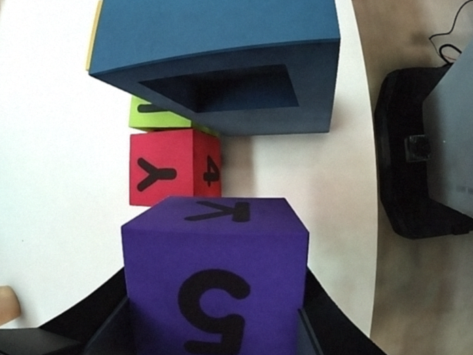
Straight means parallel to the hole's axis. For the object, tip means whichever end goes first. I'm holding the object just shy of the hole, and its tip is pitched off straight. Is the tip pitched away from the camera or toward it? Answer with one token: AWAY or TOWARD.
TOWARD

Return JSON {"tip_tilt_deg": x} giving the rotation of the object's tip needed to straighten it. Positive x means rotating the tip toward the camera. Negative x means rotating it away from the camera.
{"tip_tilt_deg": -6.6}

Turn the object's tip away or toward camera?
away

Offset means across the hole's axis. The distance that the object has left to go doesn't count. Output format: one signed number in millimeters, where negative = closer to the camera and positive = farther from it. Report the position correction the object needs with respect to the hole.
11.2

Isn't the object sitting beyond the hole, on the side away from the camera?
No

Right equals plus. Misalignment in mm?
-2.6 mm

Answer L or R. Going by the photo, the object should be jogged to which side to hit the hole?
R
